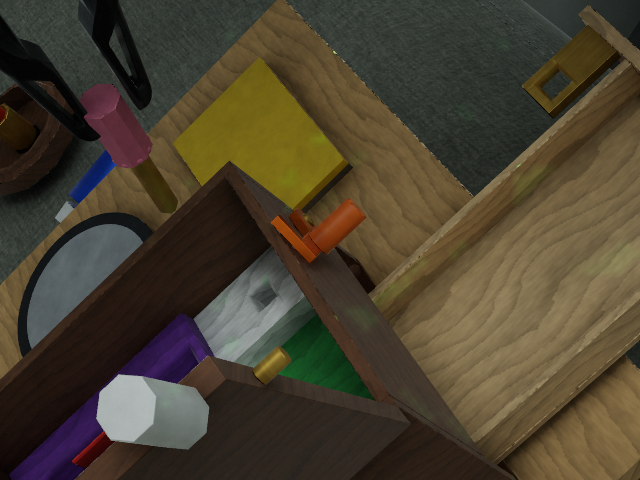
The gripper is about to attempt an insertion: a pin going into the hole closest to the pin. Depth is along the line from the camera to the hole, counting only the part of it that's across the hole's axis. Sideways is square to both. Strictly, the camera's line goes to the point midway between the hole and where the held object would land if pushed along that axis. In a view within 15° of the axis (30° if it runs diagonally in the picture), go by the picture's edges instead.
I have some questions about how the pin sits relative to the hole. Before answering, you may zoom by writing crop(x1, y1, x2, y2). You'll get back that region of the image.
crop(0, 20, 330, 350)
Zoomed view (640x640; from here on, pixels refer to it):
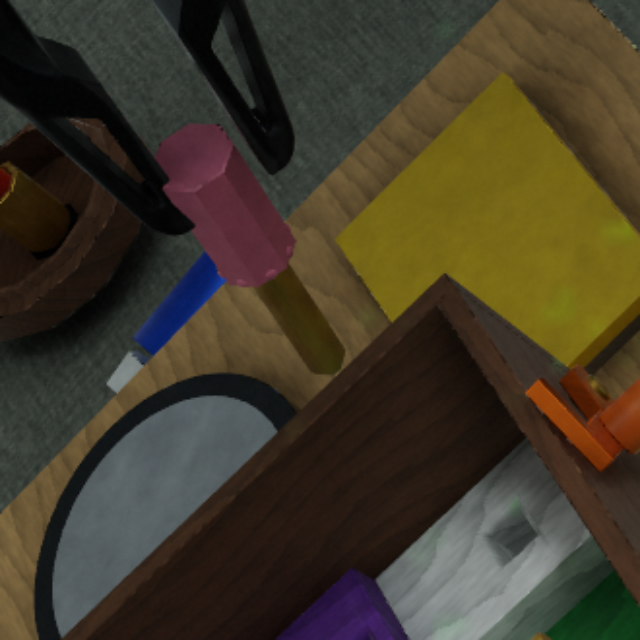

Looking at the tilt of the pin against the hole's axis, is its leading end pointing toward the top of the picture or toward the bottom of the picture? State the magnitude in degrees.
Down, 13 deg

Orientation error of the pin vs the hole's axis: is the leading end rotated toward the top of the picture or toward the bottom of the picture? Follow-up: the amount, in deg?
Down, 13 deg

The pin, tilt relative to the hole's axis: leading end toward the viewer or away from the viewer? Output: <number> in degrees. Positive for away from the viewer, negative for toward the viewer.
10

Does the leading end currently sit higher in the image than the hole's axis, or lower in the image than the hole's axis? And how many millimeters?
Higher, 6 mm

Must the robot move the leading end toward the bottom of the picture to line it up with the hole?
Yes

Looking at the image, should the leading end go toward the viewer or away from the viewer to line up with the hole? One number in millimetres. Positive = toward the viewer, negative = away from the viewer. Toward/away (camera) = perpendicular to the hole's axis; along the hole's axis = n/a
-1

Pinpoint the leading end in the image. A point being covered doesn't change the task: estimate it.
[332, 366]

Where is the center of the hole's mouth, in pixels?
[509, 533]

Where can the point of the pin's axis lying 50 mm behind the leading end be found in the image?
[197, 165]

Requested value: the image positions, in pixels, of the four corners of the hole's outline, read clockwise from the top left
[480, 533], [517, 500], [538, 532], [501, 566]

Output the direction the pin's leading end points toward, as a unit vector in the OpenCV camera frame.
[0.27, 0.51, 0.81]

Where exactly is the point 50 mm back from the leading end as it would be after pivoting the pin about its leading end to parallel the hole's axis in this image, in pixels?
[102, 207]

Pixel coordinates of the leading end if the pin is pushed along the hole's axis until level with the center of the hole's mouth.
[531, 505]
